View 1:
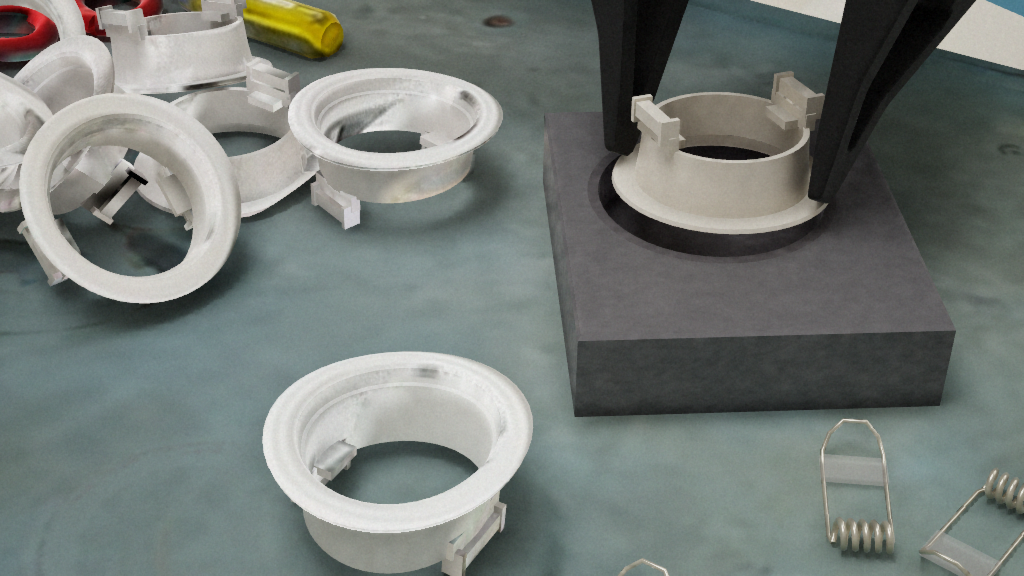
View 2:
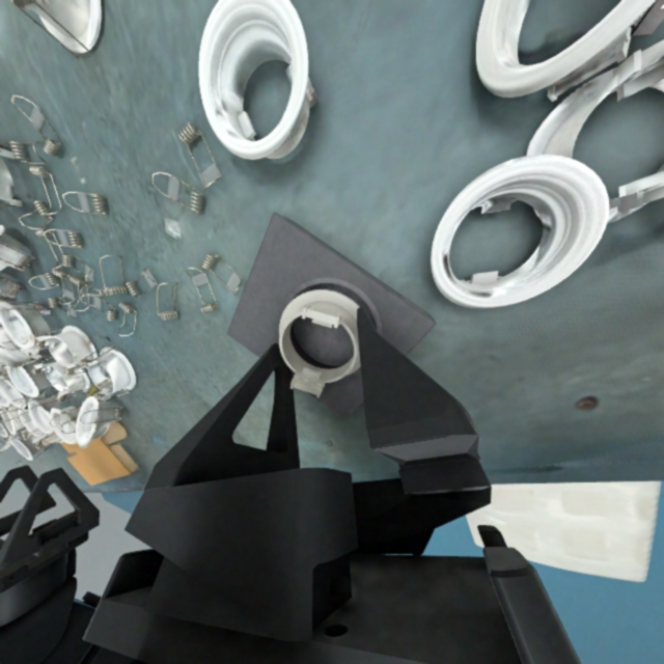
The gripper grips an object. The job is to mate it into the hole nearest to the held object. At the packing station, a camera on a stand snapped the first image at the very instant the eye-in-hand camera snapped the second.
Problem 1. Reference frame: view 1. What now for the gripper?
Tilt the object's rear end 5° nearer to the camera, pivoting on its leading end. Move the object 2.6 mm to the left. Then push it straight in.
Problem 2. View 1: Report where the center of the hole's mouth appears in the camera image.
[710, 192]
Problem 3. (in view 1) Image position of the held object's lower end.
[721, 183]
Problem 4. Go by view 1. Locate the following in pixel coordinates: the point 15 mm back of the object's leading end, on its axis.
[725, 135]
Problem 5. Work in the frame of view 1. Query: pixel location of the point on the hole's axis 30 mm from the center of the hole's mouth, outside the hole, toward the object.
[719, 99]
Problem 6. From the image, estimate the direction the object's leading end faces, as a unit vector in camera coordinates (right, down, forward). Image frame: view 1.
[-0.01, 0.86, 0.52]
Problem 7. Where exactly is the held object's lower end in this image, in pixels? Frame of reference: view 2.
[324, 337]
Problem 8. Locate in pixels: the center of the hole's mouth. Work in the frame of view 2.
[327, 332]
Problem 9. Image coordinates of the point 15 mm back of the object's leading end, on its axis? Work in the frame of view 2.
[318, 347]
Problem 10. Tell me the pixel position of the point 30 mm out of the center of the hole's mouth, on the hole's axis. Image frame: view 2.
[310, 350]
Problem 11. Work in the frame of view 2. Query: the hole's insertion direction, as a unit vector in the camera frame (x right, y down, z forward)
[0.27, -0.31, 0.91]
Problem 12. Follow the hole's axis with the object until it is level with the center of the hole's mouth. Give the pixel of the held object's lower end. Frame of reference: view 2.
[325, 335]
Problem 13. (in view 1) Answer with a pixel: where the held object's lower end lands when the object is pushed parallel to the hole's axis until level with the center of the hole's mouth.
[720, 192]
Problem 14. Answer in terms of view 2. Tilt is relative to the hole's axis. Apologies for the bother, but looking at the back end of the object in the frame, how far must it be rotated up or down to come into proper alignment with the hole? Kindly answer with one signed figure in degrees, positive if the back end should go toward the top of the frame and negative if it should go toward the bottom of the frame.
+3°
